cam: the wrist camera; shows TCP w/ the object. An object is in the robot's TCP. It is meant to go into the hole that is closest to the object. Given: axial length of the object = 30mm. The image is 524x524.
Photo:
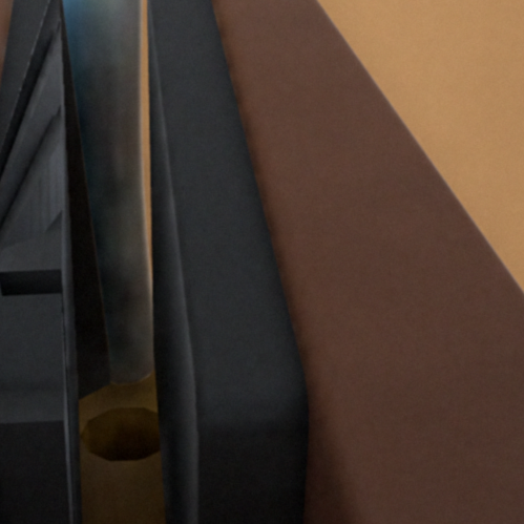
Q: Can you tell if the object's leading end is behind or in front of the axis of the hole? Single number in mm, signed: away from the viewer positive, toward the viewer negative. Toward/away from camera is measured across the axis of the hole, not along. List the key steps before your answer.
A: Leading end at (126, 373), hole at (126, 433)
Gap along the axis ≈ 1.1 mm
Pushed straight in, it lands at (126, 386)
Its miss has a component of 46.7 px away from the viewer
Scale that way ≈ 9.11 px/mm
Offset = 46.7 / 9.11 = 5.1 mm
Final answer: +5.1

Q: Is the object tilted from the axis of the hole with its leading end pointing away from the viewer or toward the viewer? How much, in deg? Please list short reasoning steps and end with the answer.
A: If it were straight, the object would be seen about 55° from end-on
It's seen about 50° from end-on
Its tail end leans 55 - 50 = 5° toward the viewer, so its leading end points away from the viewer
Final answer: Away, 5°

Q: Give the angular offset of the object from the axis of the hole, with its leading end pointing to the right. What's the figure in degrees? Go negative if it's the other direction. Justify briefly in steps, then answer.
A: Leading end at (126, 373)
20 mm back along its center line: (109, 114)
If it were straight, that would be at (115, 103)
The difference has a component of 6.7 px to the left
At about 16.47 px/mm, that's 6.7 / 16.47 = 0.4 mm
Its tail end leans asin(0.4 / 20) = 1° that way, so its leading end points to the right
Final answer: +1
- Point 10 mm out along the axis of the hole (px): (121, 302)
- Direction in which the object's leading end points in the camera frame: [0.05, 0.86, 0.50]
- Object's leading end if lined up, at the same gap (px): (126, 420)
